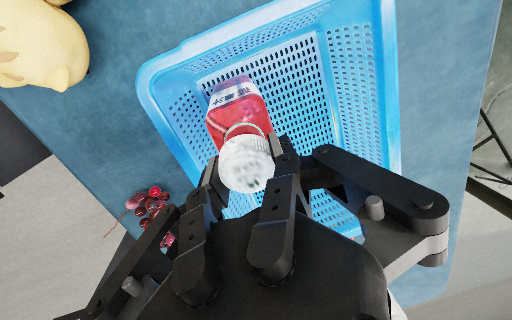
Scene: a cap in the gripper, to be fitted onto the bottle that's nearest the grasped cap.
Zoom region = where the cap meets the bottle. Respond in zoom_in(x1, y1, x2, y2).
zoom_in(190, 100, 290, 200)
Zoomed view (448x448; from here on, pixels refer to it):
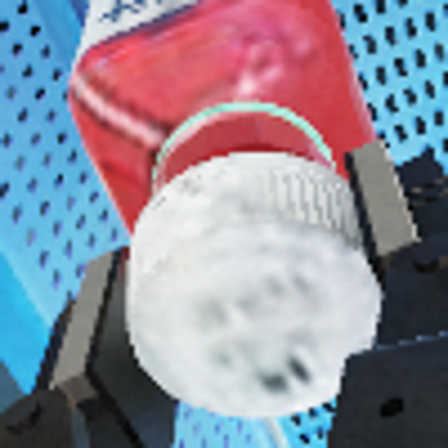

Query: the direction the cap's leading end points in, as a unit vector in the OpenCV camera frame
[-0.09, -0.61, 0.79]

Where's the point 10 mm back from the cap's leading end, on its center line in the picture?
[260, 300]

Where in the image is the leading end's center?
[256, 260]

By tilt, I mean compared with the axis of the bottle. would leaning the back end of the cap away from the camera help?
no

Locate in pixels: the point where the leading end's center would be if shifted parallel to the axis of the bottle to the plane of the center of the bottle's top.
[250, 224]

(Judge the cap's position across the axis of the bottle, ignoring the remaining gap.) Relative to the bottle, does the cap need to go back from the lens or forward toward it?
Back from the lens, 2 mm.

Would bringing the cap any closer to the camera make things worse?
Yes

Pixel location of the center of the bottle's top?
[252, 235]

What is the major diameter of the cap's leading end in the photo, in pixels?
250 px

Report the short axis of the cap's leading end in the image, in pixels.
198 px

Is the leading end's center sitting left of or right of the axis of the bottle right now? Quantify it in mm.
0 mm

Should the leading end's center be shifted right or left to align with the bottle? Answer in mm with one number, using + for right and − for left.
0

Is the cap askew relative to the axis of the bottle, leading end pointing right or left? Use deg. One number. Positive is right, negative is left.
3

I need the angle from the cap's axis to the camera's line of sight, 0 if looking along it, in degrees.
37°

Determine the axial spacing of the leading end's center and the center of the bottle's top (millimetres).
13 mm
